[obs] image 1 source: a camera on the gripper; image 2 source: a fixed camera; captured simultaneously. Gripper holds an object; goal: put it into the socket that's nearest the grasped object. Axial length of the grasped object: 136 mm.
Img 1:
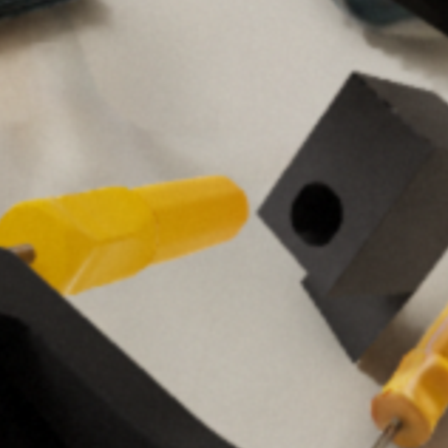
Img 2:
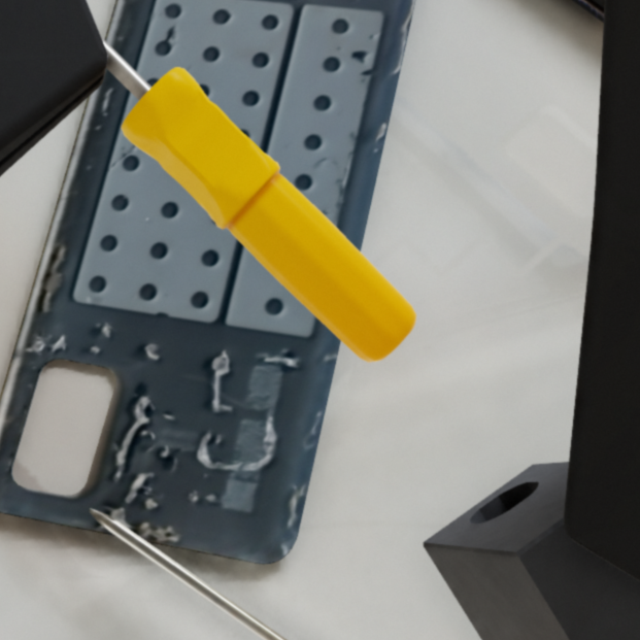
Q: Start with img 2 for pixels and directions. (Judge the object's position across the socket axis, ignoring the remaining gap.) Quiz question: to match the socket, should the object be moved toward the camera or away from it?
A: Away from it
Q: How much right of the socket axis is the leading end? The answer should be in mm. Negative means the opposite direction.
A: -1.2
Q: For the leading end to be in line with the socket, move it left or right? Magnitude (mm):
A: 1.2 mm right
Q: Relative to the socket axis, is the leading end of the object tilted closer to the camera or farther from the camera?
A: farther
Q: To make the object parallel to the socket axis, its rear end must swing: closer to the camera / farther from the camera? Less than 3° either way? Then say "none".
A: farther
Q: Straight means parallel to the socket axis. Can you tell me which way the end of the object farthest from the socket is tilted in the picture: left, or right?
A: Left
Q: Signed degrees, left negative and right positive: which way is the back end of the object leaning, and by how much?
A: -14°
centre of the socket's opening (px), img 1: [316, 214]
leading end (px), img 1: [224, 207]
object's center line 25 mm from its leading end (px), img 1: [144, 226]
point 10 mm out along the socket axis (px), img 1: [285, 212]
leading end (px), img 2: [396, 343]
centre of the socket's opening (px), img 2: [503, 502]
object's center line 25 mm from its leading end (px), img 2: [279, 227]
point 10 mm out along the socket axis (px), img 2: [471, 449]
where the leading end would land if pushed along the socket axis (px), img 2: [499, 509]
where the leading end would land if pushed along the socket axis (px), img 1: [328, 213]
